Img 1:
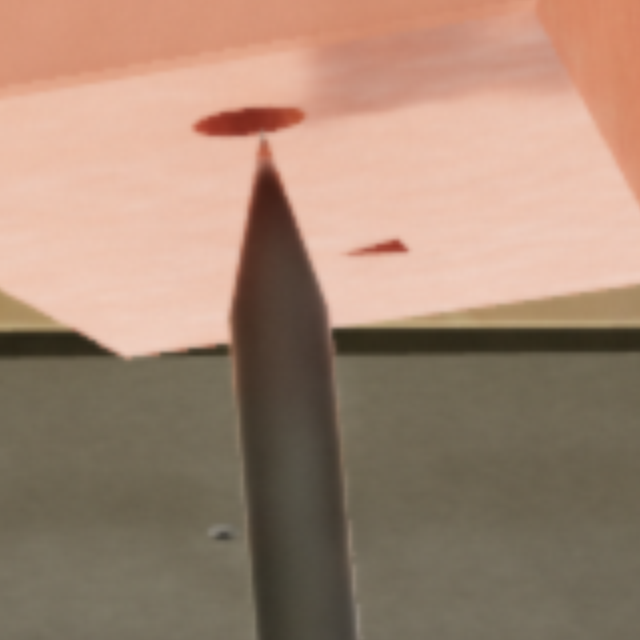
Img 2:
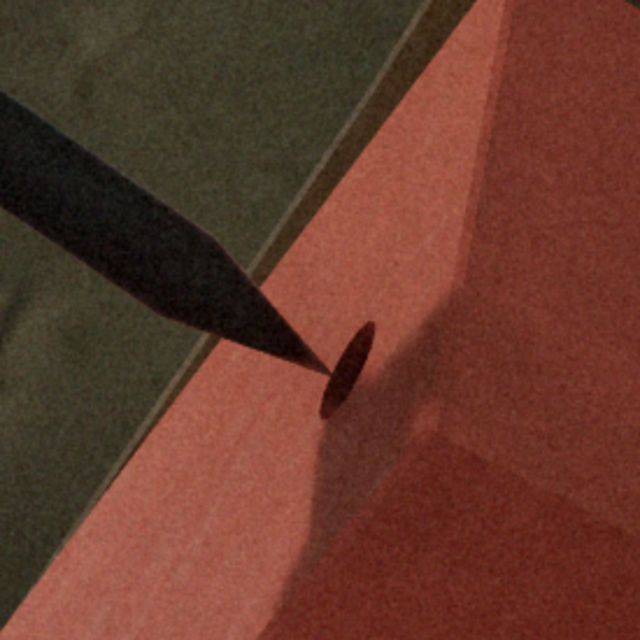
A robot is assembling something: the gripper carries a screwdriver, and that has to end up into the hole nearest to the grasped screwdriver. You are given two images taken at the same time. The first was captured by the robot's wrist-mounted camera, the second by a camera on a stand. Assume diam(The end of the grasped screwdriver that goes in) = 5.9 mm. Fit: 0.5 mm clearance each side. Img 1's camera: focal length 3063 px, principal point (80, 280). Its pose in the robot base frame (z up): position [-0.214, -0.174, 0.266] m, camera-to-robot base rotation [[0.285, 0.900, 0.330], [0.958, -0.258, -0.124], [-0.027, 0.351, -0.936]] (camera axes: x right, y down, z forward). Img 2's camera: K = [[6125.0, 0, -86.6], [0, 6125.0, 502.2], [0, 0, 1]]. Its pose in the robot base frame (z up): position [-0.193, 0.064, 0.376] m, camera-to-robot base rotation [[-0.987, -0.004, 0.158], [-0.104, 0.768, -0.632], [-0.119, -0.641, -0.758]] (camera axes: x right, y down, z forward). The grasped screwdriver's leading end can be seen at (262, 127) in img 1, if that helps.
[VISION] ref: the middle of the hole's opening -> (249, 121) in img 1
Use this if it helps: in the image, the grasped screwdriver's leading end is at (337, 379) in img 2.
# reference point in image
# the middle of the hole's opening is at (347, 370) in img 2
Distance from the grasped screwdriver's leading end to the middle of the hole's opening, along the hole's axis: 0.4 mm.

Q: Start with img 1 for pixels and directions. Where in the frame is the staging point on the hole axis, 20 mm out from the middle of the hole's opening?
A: (285, 448)

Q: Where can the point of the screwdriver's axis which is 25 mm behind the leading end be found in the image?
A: (299, 525)

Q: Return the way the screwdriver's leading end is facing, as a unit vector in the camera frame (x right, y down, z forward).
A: [-0.07, -0.93, 0.35]

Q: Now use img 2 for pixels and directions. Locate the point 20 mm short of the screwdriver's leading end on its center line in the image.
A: (81, 205)

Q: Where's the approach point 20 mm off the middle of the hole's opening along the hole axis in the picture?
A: (65, 224)

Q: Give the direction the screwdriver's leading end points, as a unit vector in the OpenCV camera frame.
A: [0.80, 0.53, 0.29]

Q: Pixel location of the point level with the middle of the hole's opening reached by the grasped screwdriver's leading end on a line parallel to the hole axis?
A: (342, 381)

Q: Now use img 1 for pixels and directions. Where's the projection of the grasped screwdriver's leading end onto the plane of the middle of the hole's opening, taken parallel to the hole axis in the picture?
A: (261, 121)

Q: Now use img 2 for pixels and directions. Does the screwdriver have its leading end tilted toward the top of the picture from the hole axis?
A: no

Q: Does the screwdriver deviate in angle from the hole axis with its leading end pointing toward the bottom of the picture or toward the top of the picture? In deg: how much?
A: down, 7°

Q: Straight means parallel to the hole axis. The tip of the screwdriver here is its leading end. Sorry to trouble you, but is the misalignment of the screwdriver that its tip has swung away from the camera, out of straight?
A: Yes

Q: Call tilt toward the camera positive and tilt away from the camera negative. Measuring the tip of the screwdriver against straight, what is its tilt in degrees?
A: -7°

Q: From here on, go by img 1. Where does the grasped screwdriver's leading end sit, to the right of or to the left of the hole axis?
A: right

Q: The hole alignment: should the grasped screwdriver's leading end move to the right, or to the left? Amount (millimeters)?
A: left, 0.7 mm

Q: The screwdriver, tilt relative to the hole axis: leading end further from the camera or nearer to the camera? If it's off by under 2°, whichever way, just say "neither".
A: further
